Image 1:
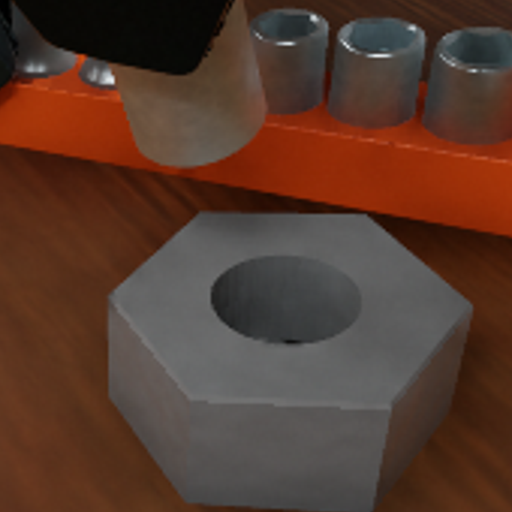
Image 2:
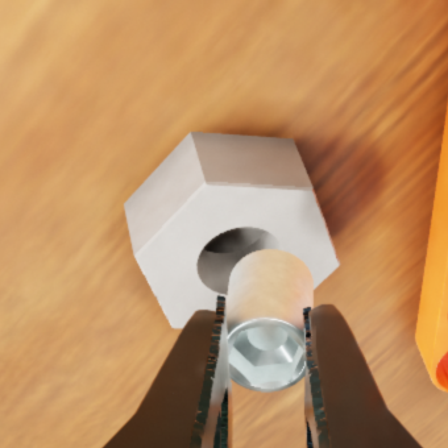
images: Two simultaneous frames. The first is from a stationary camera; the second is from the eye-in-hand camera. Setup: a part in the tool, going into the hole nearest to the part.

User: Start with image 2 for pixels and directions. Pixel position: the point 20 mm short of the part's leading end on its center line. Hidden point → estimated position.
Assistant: [267, 354]
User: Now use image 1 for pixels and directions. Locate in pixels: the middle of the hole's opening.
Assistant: [285, 298]
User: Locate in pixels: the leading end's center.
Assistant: [200, 124]
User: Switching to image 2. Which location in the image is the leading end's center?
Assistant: [271, 283]
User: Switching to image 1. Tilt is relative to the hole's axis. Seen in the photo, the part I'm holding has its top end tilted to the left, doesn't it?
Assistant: Yes
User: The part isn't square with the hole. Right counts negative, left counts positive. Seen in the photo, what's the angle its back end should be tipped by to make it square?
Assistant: -12°
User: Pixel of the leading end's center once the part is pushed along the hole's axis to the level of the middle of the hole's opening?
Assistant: [193, 270]
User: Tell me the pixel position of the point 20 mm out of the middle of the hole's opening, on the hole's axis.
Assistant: [302, 140]
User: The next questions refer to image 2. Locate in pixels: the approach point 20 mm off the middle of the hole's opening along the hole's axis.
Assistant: [263, 336]
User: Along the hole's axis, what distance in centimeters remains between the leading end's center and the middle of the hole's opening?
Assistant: 1.91 cm
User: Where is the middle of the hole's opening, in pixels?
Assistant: [240, 262]
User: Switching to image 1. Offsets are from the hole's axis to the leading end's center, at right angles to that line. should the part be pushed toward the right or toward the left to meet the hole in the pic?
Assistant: toward the right
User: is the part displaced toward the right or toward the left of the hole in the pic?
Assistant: toward the left
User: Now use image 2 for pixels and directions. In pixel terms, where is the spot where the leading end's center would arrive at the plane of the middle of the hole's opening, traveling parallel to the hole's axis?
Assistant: [248, 213]
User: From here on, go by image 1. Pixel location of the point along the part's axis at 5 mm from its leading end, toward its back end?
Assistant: [190, 87]
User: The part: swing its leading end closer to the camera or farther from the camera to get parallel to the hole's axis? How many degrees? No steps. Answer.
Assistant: closer, 11 deg
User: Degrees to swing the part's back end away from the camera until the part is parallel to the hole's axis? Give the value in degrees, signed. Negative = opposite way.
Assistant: 11
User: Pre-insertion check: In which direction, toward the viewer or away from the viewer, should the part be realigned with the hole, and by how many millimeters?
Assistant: Toward the viewer, 4.3 mm
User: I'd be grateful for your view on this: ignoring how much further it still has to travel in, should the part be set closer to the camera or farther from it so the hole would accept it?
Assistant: closer
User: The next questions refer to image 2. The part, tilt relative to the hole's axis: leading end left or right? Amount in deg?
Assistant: right, 11 deg
